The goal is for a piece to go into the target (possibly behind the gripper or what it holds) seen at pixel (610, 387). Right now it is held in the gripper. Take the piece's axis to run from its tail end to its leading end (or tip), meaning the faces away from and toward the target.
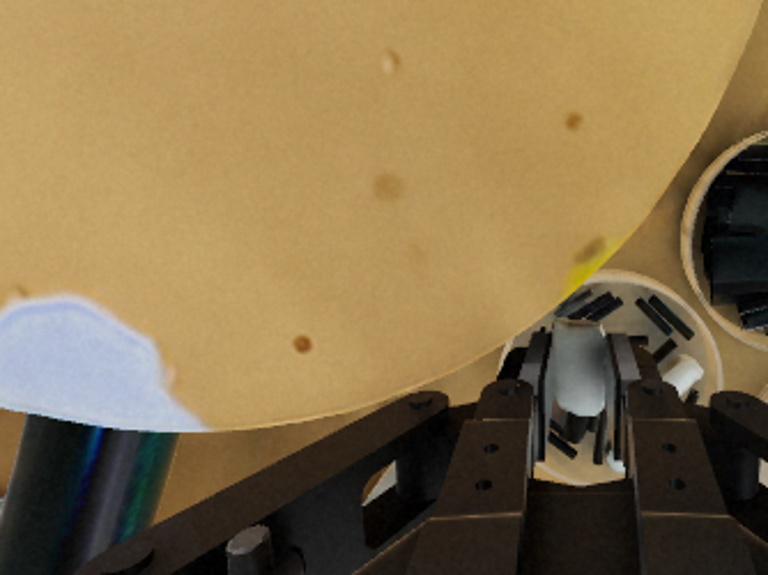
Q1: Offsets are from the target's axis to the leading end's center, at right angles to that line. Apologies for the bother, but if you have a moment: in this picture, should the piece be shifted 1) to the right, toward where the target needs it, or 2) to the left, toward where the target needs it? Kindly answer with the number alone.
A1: 1

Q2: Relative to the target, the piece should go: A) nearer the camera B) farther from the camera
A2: B

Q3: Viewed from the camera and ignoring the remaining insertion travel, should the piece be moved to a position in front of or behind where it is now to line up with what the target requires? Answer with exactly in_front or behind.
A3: behind
